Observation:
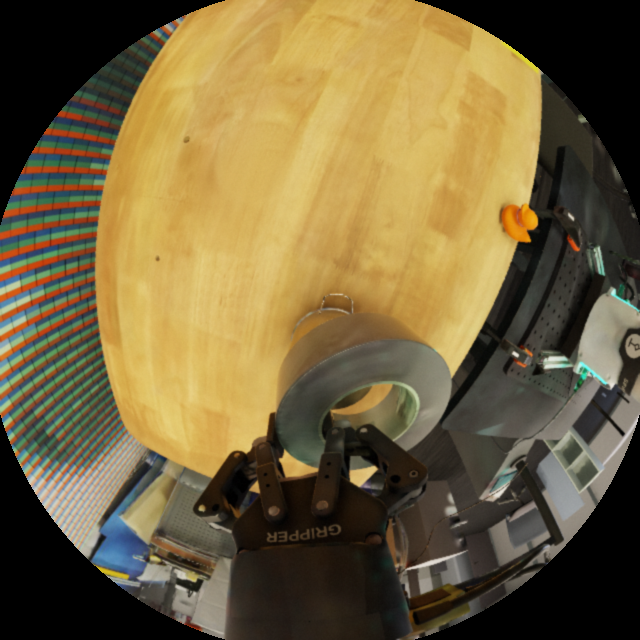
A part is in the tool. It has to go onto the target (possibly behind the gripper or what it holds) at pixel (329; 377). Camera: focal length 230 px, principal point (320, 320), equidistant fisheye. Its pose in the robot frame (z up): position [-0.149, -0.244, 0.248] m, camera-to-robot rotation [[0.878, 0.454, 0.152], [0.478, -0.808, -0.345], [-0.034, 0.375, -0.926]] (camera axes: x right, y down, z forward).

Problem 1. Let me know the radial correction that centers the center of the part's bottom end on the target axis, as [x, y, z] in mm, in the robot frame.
[-19.2, -14.3, 0.0]
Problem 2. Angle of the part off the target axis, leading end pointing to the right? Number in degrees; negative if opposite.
-9
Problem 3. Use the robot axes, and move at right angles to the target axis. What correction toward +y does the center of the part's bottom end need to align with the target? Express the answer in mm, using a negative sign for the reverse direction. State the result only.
-14.3
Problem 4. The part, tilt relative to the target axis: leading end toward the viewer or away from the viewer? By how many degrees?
Toward, 1°
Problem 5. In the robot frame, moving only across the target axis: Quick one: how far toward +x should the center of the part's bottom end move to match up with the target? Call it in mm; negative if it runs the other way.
-19.2
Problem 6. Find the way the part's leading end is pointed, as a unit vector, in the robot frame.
[-0.14, -0.07, -0.99]
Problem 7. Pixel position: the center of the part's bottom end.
(356, 385)
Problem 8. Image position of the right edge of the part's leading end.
(424, 369)
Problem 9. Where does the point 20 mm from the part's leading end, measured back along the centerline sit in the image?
(362, 400)
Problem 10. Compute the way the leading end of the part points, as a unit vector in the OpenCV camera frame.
[-0.12, -0.38, 0.92]
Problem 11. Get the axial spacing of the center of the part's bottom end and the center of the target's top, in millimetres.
16.2 mm
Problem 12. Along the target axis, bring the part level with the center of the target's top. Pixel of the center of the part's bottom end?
(354, 375)
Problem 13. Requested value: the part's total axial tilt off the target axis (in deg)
9°
